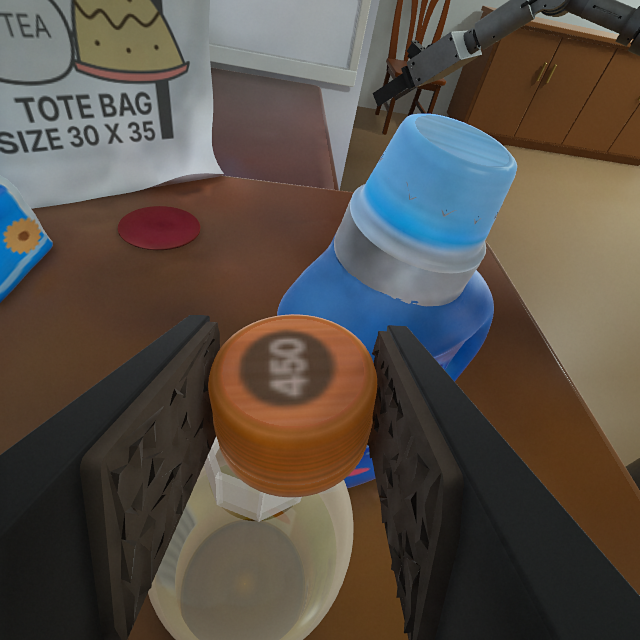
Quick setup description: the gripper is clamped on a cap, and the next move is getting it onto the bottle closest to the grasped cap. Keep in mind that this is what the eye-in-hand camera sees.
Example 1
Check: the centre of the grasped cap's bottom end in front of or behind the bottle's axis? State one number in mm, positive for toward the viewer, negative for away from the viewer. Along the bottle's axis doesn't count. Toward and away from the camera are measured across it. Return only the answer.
-0.7
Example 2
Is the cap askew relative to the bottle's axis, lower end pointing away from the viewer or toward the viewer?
Toward
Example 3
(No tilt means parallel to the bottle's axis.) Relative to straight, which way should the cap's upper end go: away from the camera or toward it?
Its upper end should go toward the camera.
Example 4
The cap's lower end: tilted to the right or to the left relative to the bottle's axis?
Right
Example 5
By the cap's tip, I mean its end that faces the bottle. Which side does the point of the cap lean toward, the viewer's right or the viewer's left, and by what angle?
The viewer's right, 7°
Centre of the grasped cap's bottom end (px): [294, 423]
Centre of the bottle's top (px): [263, 433]
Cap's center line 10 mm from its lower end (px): [294, 395]
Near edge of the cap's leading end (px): [283, 498]
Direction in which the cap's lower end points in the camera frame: [-0.04, 0.74, 0.67]
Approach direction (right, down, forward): [-0.16, 0.70, 0.70]
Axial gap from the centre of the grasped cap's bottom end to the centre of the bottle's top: 5.1 mm
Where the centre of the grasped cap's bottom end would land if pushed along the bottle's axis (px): [291, 435]
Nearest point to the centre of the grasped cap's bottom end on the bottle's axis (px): [264, 422]
